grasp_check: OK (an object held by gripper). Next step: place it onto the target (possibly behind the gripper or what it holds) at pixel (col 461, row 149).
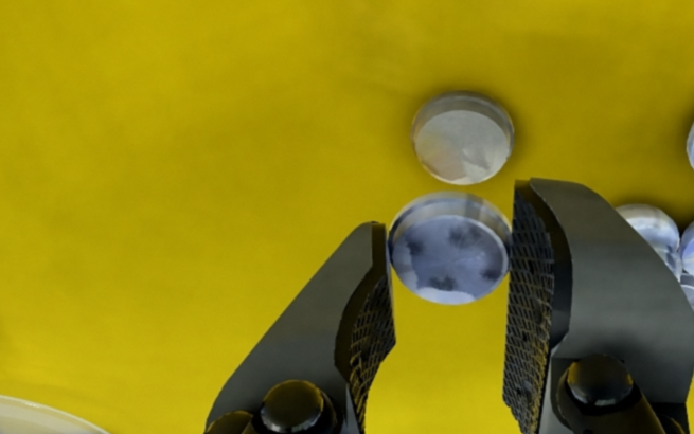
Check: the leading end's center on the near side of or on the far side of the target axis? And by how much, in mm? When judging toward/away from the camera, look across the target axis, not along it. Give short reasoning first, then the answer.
Leading end at (451, 242), target at (461, 149)
Gap along the axis ≈ 36.1 mm
Pushed straight on, it lands at (456, 134)
Its miss has a component of 15.4 px to the near side
Scale that way ≈ 3.32 px/mm
Offset = 15.4 / 3.32 = 4.6 mm
Final answer: near side, 4.6 mm

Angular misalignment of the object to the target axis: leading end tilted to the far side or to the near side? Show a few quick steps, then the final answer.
Leading end at (451, 242)
10 mm back along its center line: (449, 273)
If it were straight, that would be at (450, 279)
The difference has a component of 5.1 px to the near side
At about 3.33 px/mm, that's 5.1 / 3.33 = 1.5 mm
Its back end leans asin(1.5 / 10) = 9° that way, so its leading end points to the far side
Final answer: far side

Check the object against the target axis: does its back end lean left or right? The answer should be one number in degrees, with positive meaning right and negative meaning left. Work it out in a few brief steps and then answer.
Leading end at (451, 242)
10 mm back along its center line: (449, 273)
If it were straight, that would be at (450, 279)
The difference has a component of 1.0 px left
At about 5.12 px/mm, that's 1.0 / 5.12 = 0.2 mm
Its back end leans asin(0.2 / 10) = 1° that way, so its leading end points right
Final answer: -1

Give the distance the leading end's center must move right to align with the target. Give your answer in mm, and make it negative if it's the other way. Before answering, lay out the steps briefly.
Leading end at (451, 242), target at (461, 149)
Gap along the axis ≈ 36.1 mm
Pushed straight on, it lands at (456, 134)
Its miss has a component of 6.3 px left
Scale that way ≈ 4.09 px/mm
Offset = 6.3 / 4.09 = 1.5 mm
Final answer: 1.5

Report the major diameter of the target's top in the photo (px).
94 px

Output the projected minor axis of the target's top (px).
75 px

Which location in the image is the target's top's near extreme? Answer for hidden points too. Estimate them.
(463, 109)

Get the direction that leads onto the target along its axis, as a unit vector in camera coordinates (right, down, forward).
[0.02, -0.77, 0.63]

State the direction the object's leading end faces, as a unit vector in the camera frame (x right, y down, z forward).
[0.03, -0.67, 0.74]
